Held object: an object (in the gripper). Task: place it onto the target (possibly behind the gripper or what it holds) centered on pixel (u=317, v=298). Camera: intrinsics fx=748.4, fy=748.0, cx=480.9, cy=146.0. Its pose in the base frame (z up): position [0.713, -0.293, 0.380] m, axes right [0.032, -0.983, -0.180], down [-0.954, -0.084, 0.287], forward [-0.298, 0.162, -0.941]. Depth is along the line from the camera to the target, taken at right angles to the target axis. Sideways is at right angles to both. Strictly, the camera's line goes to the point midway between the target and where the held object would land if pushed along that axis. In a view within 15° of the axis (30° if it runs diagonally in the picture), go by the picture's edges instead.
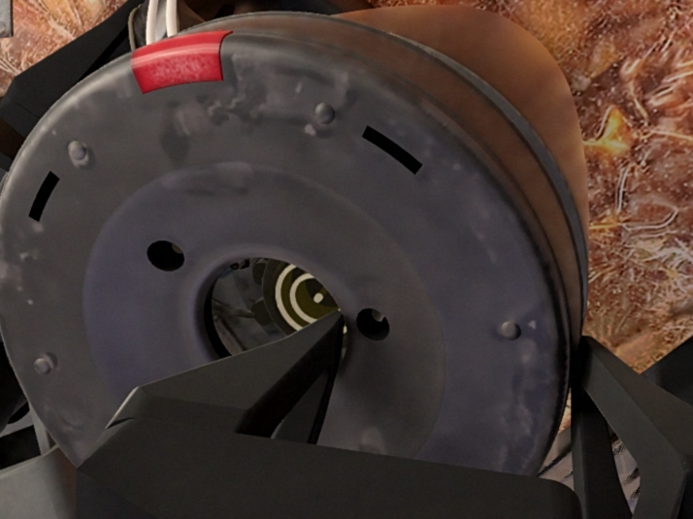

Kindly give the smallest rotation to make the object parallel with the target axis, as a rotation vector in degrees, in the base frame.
[0, 0, 0]
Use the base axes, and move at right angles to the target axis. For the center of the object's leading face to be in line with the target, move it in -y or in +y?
-y
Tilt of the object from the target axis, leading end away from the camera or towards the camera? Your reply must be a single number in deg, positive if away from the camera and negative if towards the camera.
0
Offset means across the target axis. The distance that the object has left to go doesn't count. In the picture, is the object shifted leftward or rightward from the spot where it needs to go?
It's shifted leftward.
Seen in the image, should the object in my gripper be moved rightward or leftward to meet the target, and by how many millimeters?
Rightward, 4.1 mm
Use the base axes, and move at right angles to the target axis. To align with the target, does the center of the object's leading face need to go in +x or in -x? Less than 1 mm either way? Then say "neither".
-x
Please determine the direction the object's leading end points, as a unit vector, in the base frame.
[0.00, 0.01, -1.00]
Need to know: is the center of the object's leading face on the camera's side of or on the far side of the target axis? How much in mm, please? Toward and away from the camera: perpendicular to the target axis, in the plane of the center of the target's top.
2.6 mm to the camera's side
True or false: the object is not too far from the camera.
True
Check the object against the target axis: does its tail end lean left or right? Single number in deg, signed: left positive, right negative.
0
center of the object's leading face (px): (306, 288)
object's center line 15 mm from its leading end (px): (284, 315)
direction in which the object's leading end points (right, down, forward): [0.17, -0.28, 0.94]
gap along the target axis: 3.3 mm
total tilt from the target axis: 0°
